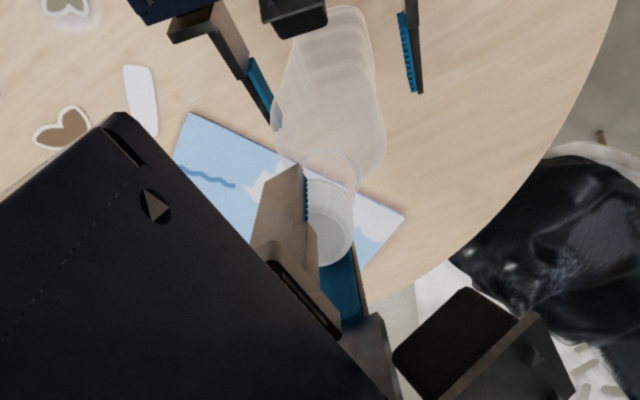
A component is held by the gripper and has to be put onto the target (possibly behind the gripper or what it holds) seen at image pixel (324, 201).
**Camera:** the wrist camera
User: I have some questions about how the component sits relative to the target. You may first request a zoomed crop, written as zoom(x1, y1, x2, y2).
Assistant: zoom(240, 160, 370, 290)
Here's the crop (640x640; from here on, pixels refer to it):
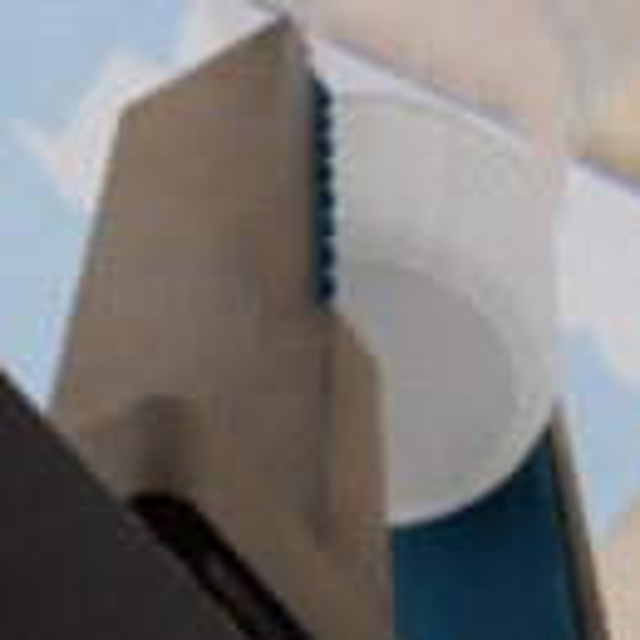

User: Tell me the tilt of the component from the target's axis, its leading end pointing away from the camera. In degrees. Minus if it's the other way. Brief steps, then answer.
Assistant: Leading end at [370, 235]
10 mm back along its center line: [363, 303]
If it were straight, that would be at [363, 311]
The difference has a component of 7.7 px closer to the camera
At about 8.74 px/mm, that's 7.7 / 8.74 = 0.9 mm
Its tail end leans asin(0.9 / 10) = 5° that way, so its leading end points farther from the camera
Answer: 5

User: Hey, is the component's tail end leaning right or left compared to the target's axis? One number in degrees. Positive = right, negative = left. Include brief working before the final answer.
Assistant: Leading end at [370, 235]
10 mm back along its center line: [363, 303]
If it were straight, that would be at [363, 311]
The difference has a component of 0.8 px left
At about 11.76 px/mm, that's 0.8 / 11.76 = 0.1 mm
Its tail end leans asin(0.1 / 10) = 1° that way, so its leading end points right
Answer: -1
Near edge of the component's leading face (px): [381, 82]
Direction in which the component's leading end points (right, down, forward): [0.05, -0.55, 0.83]
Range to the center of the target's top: 17.9 cm
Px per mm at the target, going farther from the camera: 8.6
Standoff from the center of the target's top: 4.3 mm
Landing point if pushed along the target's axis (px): [373, 205]
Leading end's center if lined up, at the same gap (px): [413, 235]
